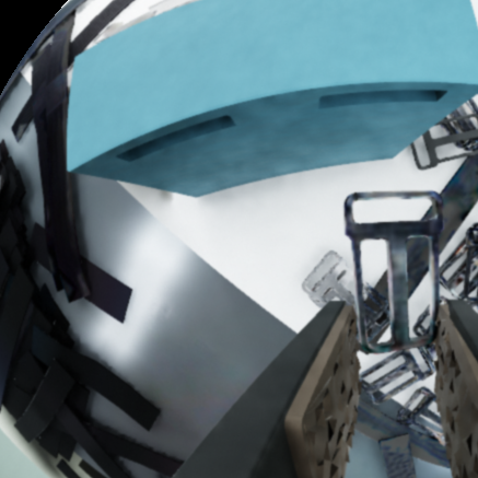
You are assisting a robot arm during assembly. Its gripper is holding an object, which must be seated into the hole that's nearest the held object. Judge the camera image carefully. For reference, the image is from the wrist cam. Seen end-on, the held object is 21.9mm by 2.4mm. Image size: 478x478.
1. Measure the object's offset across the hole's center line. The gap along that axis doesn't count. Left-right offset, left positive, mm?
0.8 mm

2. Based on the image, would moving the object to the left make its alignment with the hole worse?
Yes

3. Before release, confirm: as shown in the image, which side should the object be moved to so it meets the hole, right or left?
Right

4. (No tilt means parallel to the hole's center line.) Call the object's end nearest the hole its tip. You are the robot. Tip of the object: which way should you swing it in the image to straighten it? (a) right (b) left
b

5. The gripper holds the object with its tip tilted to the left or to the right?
The tip is tilted to the right.

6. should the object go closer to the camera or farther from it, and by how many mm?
closer to the camera, 3.2 mm
